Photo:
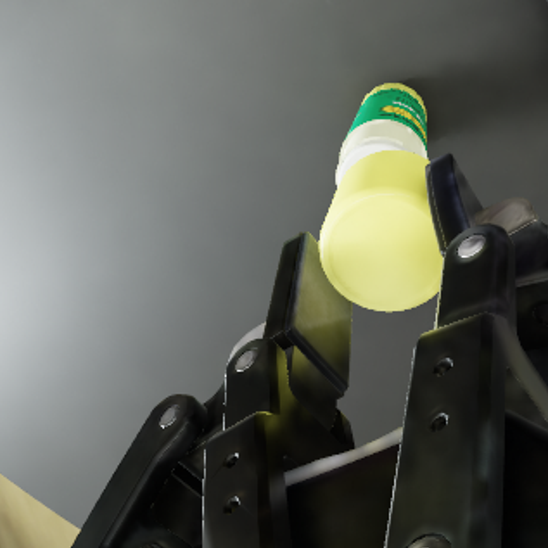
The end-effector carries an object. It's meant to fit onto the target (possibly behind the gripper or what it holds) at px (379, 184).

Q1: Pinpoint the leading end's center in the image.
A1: [394, 206]

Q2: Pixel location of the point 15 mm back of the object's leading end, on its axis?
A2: [390, 229]

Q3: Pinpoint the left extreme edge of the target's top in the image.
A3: [337, 177]

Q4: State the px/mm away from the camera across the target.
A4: 3.2

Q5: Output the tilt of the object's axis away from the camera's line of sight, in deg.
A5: 21°

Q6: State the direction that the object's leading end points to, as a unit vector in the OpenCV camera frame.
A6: [0.05, -0.38, 0.92]

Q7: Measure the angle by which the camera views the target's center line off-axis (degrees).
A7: 17°

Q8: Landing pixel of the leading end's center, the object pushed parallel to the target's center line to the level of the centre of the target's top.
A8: [397, 176]

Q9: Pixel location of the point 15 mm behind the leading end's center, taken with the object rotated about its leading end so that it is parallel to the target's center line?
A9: [392, 226]

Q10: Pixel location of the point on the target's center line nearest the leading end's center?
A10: [372, 214]

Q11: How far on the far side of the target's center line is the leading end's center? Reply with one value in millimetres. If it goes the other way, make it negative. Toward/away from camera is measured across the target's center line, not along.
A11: -3.2

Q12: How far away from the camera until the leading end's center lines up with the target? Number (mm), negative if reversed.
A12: 3.2

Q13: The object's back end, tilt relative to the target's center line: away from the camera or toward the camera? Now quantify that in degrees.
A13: away, 3°

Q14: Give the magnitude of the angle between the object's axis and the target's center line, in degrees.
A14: 3°
